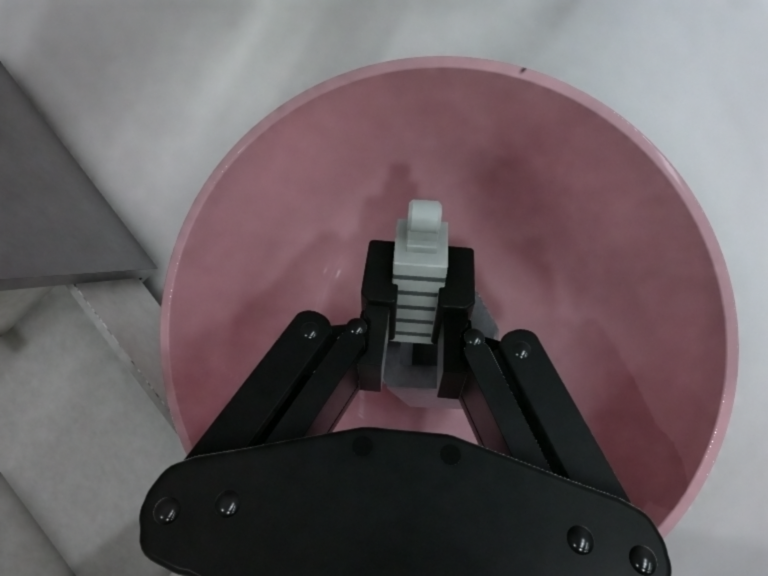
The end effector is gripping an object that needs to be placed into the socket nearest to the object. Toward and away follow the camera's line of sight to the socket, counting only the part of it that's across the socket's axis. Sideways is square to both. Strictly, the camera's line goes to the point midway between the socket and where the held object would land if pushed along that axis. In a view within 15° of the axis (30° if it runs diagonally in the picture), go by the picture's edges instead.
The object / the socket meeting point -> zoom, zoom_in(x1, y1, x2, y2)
zoom_in(260, 150, 490, 380)
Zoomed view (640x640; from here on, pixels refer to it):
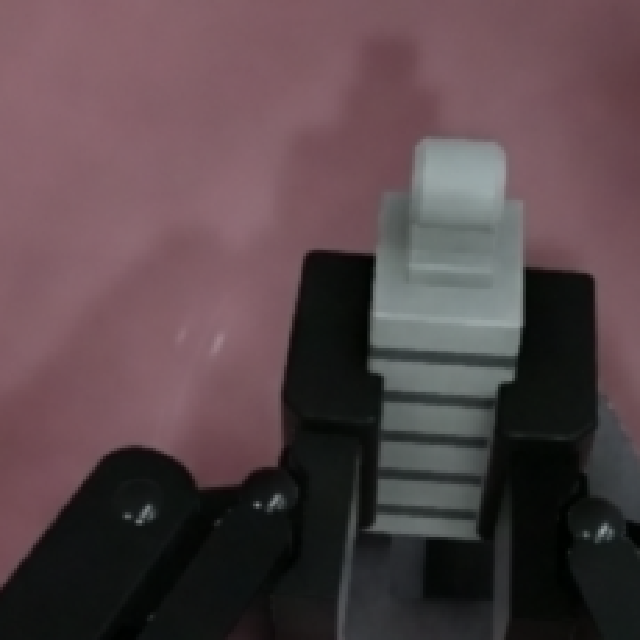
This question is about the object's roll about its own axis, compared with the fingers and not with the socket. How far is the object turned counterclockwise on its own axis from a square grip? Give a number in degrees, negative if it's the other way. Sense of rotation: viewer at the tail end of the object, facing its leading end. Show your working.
Across its leading end, its midline runs from [366, 444] to [490, 453]
Square in the fingers, that would run from [366, 443] to [490, 454]
So it's rolled about 1° counterclockwise
Answer: 1
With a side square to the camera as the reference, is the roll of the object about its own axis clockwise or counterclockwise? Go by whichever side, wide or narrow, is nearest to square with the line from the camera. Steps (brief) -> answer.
Across its leading end, its midline runs from [366, 444] to [490, 453]
Square to the camera, that would run from [366, 442] to [490, 456]
So it's rolled about 3° counterclockwise
Answer: Counterclockwise
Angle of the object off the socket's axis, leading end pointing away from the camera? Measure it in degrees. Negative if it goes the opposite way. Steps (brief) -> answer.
Leading end at [428, 449]
30 mm back along its center line: [451, 238]
If it were straight, that would be at [378, 344]
The difference has a component of 77.4 px farther from the camera
At about 11.54 px/mm, that's 77.4 / 11.54 = 6.7 mm
Its tail end leans asin(6.7 / 30) = 13° that way, so its leading end points closer to the camera
Answer: -13
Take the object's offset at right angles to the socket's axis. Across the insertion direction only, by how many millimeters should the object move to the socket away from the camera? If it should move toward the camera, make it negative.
-3.9 mm
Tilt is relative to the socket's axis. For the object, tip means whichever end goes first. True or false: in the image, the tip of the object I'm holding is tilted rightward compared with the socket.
False
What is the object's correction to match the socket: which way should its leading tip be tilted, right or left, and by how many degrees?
Right, 17 degrees
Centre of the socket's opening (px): [461, 491]
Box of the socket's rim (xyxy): [387, 388, 534, 602]
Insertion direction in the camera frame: [0.18, 0.31, 0.93]
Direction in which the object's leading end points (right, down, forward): [-0.02, 0.61, 0.80]
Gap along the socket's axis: 4.9 mm
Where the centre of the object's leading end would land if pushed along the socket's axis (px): [434, 462]
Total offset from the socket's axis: 4.1 mm
